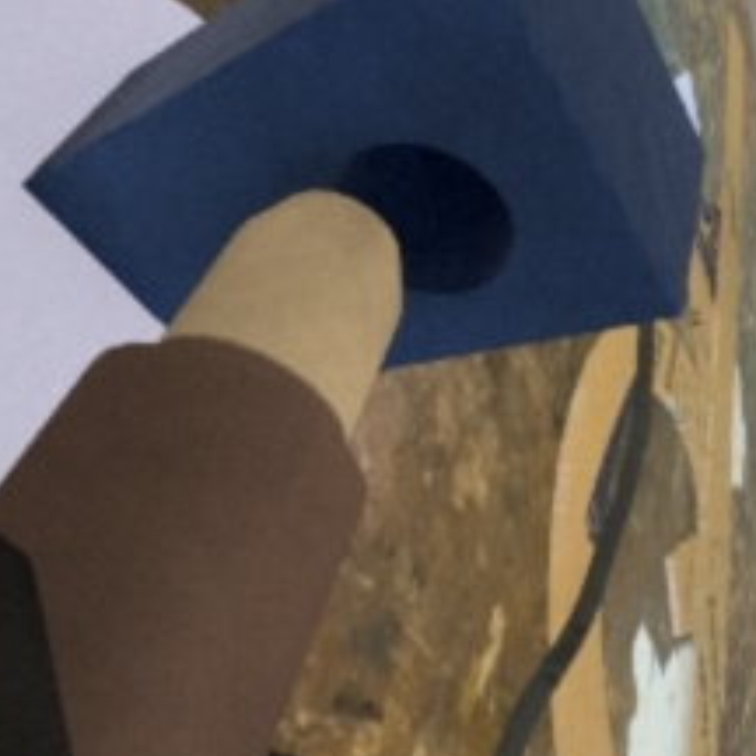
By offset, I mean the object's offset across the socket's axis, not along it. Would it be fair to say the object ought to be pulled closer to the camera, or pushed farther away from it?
pushed
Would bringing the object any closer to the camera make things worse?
Yes
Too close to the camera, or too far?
Too close.
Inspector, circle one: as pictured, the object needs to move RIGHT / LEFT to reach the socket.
Right
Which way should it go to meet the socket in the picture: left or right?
Right
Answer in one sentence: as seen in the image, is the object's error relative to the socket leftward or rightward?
Its error is leftward.
